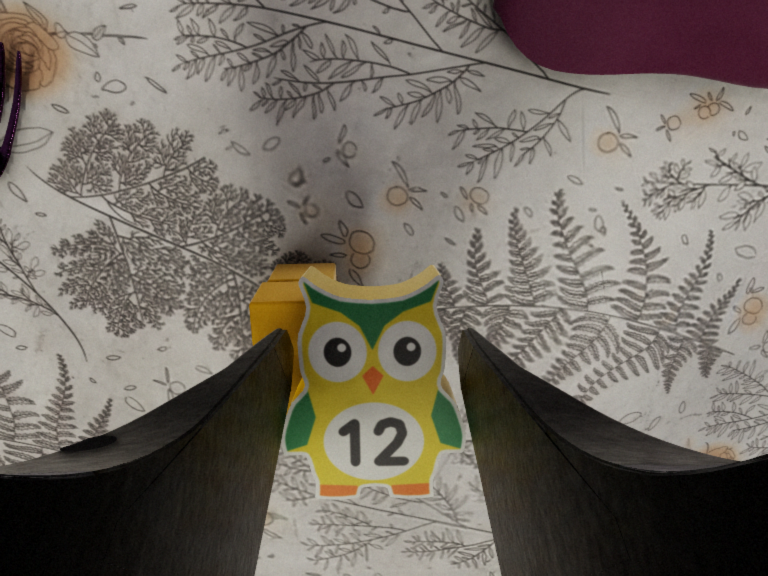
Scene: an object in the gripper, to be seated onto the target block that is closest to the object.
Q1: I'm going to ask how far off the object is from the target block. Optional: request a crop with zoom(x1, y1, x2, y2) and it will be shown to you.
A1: zoom(180, 190, 550, 560)
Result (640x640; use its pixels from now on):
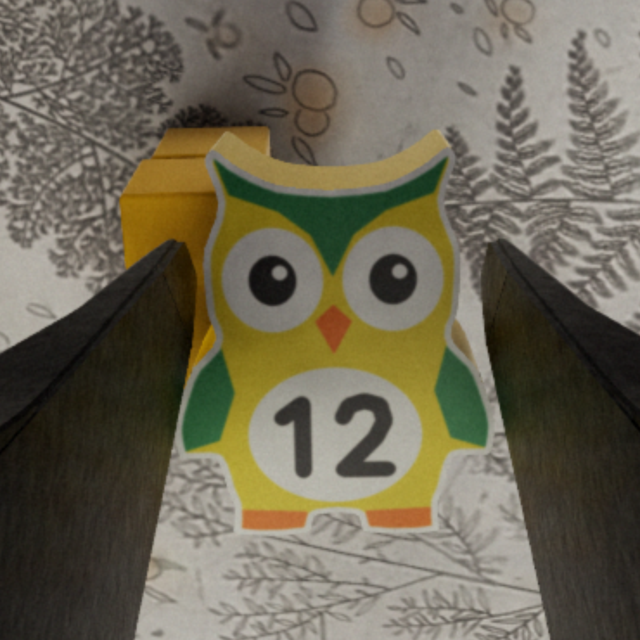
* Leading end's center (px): (334, 310)
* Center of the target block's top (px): (197, 313)
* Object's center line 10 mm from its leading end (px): (334, 331)
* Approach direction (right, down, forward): [-0.07, -0.29, 0.95]
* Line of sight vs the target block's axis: 27 deg
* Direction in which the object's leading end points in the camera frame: [-0.01, -0.21, 0.98]
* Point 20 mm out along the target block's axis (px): (184, 364)
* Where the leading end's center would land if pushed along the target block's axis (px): (333, 294)
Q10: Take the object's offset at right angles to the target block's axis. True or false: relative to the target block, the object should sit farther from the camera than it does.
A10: True
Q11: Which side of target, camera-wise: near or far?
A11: Near.
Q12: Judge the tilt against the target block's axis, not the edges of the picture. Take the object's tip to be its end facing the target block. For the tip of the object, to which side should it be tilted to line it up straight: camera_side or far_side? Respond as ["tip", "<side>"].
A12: ["tip", "camera_side"]
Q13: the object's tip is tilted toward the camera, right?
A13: no
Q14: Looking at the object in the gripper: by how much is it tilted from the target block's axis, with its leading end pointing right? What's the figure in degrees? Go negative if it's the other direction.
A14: 4
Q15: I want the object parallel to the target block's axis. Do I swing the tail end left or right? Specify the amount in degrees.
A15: 4 deg right
